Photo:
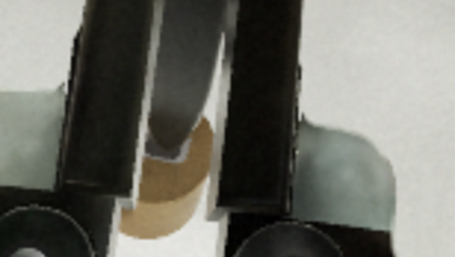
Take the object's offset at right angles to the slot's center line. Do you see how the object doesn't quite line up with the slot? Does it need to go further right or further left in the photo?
It needs to go further left.

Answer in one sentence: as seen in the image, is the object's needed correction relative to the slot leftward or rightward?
Its needed correction is leftward.

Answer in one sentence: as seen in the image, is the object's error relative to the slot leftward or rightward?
Its error is rightward.
